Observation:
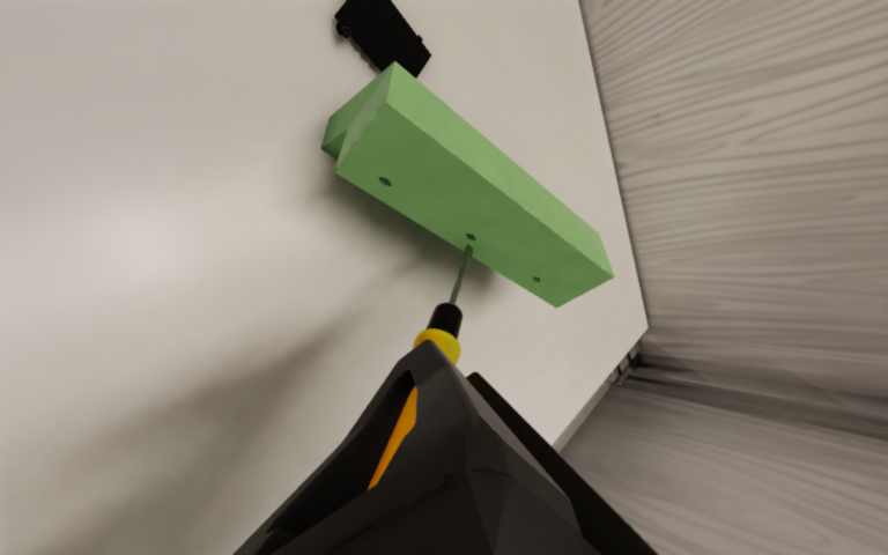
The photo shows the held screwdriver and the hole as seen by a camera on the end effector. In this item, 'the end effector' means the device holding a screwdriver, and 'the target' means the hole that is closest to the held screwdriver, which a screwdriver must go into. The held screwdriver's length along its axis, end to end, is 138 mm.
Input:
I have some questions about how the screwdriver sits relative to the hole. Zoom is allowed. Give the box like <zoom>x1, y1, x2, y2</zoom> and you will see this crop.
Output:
<zoom>410, 190, 530, 310</zoom>
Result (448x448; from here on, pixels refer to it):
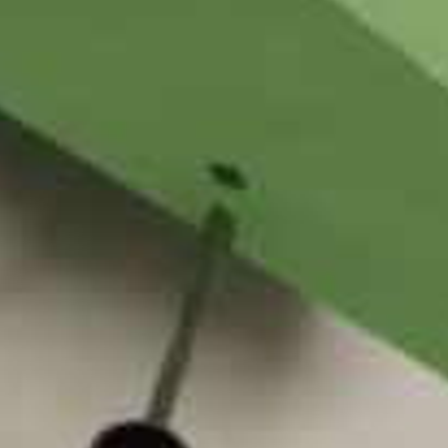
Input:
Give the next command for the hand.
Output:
Tilt the screwdriver's back end 12.1° right and 12.7° away from the camera, pivoting on its leading end. Then slide it straight in.
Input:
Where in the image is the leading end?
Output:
(226, 212)
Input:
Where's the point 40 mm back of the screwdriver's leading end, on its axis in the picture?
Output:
(161, 408)
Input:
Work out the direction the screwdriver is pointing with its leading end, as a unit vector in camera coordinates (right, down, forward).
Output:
[0.23, -0.61, 0.76]
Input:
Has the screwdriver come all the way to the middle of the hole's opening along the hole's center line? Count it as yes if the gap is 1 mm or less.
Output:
no
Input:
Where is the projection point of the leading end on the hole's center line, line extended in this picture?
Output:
(228, 211)
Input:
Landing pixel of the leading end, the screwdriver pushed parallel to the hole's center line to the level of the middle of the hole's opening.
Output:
(224, 177)
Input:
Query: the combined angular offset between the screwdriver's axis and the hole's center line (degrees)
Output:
17.5°
